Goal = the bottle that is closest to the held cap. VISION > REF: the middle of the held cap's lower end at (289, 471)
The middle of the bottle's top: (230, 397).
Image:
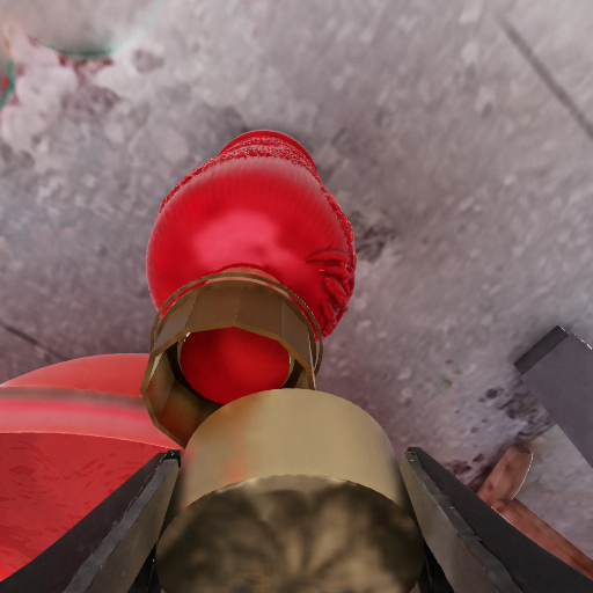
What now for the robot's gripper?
Shift the held cap 14.9 mm to the left and 10.0 mm nearer to the camera. Then slide it straight on.

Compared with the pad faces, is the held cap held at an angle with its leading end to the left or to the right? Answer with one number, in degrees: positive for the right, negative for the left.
-1
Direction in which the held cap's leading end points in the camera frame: [-0.03, -0.44, 0.90]
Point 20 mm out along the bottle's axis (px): (218, 464)
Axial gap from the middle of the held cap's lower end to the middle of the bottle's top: 12.2 mm
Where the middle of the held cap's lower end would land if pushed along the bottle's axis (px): (288, 432)
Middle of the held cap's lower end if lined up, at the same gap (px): (223, 434)
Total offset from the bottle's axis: 18.0 mm
